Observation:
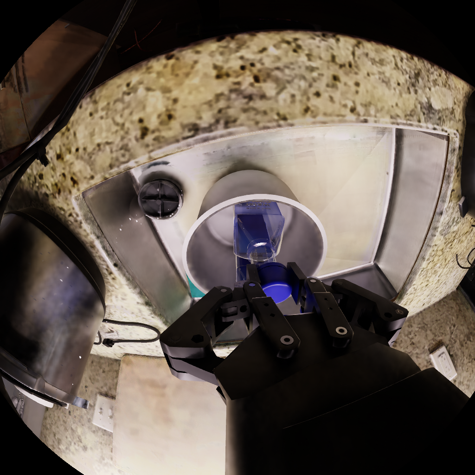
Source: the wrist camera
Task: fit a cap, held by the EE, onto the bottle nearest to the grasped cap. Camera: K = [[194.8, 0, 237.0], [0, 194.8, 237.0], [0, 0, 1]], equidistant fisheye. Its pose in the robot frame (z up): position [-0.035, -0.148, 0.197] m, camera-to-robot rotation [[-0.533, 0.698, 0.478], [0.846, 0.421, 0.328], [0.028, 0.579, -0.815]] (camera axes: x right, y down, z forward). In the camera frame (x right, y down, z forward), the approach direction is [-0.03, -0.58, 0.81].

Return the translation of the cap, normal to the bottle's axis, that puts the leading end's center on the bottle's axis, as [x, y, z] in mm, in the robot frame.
[8.1, 2.1, 0.0]
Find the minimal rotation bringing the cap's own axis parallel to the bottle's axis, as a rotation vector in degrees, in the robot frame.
[-1, 1, 0]
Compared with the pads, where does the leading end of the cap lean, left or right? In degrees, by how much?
0°
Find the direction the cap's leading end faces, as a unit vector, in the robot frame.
[0.02, 0.01, -1.00]
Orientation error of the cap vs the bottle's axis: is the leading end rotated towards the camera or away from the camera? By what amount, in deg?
1° away
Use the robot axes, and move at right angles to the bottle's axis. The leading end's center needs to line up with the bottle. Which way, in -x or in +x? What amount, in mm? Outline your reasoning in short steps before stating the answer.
Move right ≈ -4.4 mm, along [-0.72, 0.70, 0.00]
Move away from the camera ≈ 7.2 mm, along [0.70, 0.72, 0.00]
x: -4.4 × -0.72 + 7.2 × 0.7 = 8.2 mm
So: 8.2 mm +x
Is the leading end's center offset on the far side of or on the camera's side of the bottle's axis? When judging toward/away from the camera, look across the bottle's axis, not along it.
Camera's side
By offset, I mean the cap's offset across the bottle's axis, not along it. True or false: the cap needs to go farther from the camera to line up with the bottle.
True
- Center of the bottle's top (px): (264, 268)
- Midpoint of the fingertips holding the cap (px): (270, 274)
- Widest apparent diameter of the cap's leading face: 35 px
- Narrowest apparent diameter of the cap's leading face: 24 px
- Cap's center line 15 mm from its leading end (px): (273, 287)
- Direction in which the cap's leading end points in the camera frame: [-0.03, -0.56, 0.83]
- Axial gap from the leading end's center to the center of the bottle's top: 17.1 mm
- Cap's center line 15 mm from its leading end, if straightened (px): (273, 288)
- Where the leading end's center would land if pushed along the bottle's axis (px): (267, 262)
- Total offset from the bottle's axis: 8.4 mm
